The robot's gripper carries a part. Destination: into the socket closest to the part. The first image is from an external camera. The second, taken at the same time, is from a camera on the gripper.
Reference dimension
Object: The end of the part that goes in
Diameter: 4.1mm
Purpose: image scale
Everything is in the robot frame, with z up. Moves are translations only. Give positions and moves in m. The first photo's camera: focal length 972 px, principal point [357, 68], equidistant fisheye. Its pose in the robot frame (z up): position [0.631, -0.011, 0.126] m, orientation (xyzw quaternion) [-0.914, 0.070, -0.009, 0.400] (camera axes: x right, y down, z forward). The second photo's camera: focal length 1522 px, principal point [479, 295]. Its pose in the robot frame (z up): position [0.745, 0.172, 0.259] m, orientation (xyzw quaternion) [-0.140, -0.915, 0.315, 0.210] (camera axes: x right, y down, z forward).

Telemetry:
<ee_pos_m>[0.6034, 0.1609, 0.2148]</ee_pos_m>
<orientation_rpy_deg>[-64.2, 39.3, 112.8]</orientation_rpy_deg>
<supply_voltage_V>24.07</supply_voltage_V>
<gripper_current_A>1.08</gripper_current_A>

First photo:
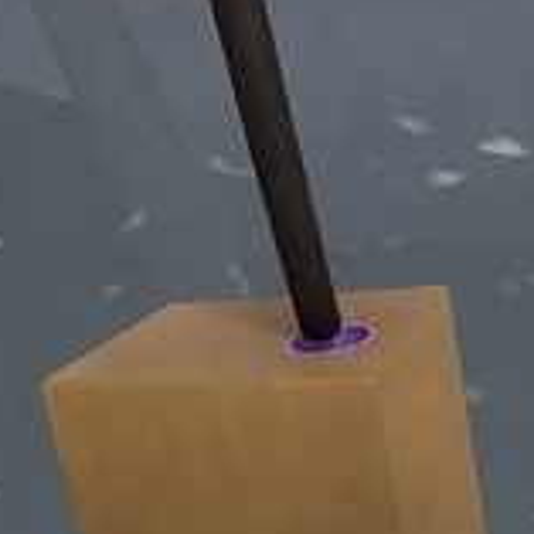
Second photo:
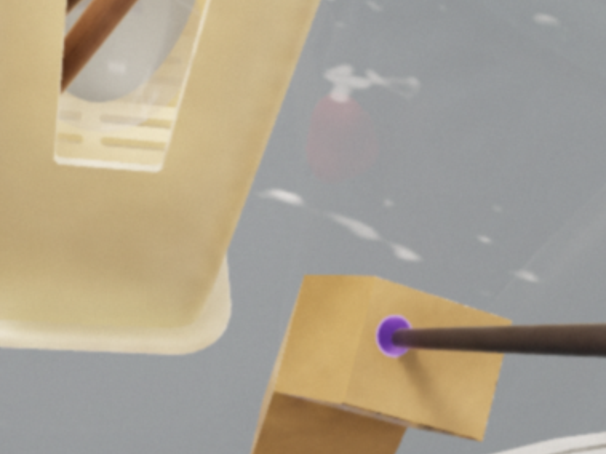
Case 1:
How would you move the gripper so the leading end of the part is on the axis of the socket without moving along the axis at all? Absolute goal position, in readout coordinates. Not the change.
[0.6039, 0.1605, 0.2152]
